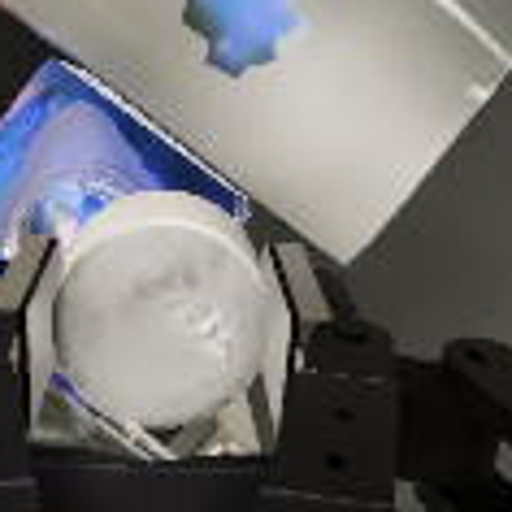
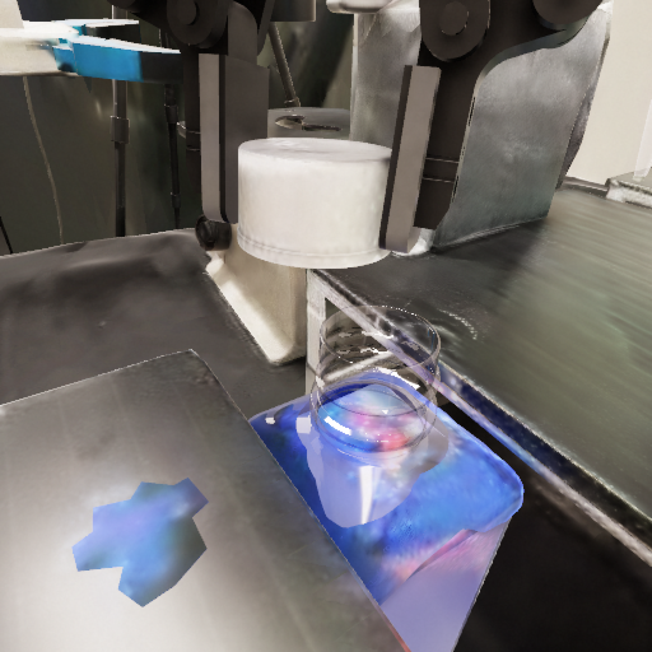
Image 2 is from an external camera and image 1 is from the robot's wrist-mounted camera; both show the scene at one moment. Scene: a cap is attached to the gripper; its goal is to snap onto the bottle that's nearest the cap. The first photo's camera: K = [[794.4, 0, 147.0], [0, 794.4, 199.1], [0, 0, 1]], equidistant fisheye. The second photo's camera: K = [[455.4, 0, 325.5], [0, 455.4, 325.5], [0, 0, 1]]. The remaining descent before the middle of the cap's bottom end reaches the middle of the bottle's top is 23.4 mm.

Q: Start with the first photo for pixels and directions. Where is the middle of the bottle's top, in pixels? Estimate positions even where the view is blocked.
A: (75, 255)

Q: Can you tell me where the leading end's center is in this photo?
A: (161, 289)

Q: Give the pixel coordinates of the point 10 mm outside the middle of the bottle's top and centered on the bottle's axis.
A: (69, 264)

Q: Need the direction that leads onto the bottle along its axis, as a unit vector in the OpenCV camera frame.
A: [0.03, -0.12, 0.99]

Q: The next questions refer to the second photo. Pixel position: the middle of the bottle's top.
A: (379, 332)

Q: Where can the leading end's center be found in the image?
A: (315, 240)

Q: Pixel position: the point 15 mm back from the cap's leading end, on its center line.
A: (317, 183)

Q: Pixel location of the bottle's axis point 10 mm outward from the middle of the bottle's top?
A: (382, 302)

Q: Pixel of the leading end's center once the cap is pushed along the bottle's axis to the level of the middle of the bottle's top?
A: (314, 315)

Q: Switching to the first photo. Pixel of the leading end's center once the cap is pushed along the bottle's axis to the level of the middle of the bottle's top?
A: (162, 265)

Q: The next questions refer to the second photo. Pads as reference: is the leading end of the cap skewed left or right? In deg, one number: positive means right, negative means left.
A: 1

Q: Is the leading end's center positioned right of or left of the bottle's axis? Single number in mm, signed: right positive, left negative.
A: -19

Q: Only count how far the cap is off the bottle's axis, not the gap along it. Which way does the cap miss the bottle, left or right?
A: left

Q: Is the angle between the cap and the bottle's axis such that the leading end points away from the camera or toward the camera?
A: toward

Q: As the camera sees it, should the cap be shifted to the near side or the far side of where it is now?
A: the near side

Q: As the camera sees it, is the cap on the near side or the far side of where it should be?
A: the far side

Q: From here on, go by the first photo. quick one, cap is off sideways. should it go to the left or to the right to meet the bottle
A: to the left

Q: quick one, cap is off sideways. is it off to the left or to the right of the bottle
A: to the right
